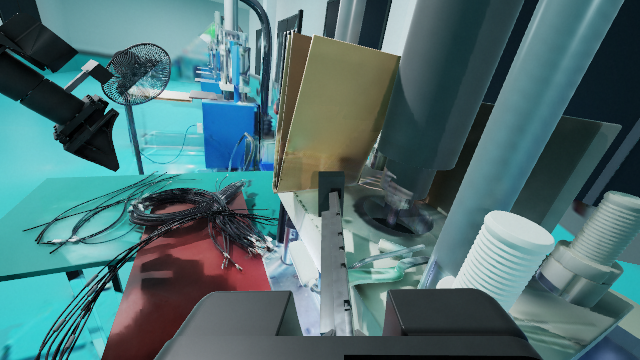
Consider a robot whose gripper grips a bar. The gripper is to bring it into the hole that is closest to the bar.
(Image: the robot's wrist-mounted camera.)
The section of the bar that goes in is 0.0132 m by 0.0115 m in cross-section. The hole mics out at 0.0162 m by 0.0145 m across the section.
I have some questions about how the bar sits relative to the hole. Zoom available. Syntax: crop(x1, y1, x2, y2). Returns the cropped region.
crop(280, 150, 380, 250)
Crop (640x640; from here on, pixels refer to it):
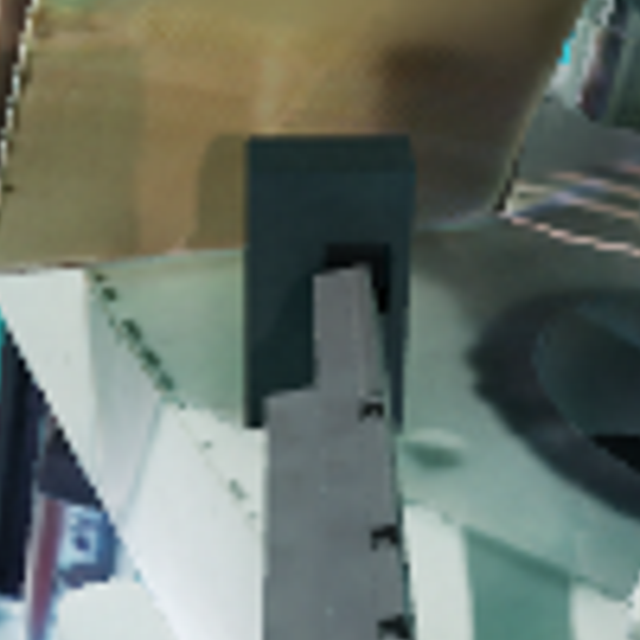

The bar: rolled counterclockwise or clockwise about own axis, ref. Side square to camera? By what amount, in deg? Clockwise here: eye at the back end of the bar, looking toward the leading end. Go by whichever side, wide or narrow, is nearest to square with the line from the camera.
Hard to tell from this view: somewhere between 10° clockwise and 19° counterclockwise. A closer look or another angle would help.

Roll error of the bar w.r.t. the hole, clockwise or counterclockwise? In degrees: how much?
Hard to tell from this view: probably between 1° counterclockwise and 29° counterclockwise. A closer look or another angle would help.
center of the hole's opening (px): [356, 278]
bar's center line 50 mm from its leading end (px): [357, 432]
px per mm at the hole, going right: 4.6
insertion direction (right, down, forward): [0.00, -0.41, 0.91]
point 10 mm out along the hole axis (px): [359, 300]
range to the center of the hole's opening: 33.1 cm

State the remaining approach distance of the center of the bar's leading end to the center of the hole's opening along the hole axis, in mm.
Hard to tell at this size: about 0 to 28 mm. A closer look would help.
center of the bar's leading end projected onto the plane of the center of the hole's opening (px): [343, 268]
